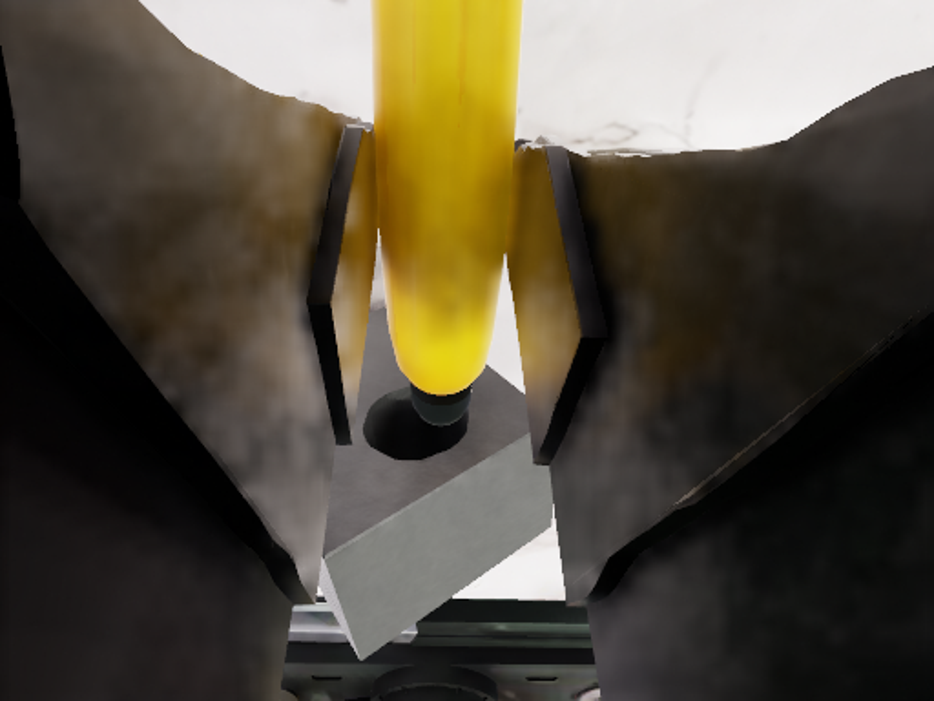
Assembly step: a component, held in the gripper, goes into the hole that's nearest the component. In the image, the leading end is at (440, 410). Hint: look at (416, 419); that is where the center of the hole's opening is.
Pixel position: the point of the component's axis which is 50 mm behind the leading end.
(444, 197)

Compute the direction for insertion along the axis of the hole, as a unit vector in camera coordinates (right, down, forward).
[0.06, 0.79, 0.61]

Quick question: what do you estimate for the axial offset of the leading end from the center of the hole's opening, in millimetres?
5.7 mm

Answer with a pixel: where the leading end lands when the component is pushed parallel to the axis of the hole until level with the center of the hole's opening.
(443, 429)

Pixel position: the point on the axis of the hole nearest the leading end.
(413, 400)

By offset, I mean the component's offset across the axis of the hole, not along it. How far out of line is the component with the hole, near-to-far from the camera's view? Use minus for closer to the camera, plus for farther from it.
-4.3 mm

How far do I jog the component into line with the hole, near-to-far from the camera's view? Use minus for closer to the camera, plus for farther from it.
+4.3 mm

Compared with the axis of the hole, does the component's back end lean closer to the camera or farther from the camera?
closer

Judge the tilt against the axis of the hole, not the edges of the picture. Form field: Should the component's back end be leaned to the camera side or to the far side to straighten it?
The back end should be leaned 8° to the far side.

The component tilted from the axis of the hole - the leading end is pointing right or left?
left

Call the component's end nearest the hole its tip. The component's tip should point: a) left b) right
b

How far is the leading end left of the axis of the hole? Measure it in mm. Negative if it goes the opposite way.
-5.5

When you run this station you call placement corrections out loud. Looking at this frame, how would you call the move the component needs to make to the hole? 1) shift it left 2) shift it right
1
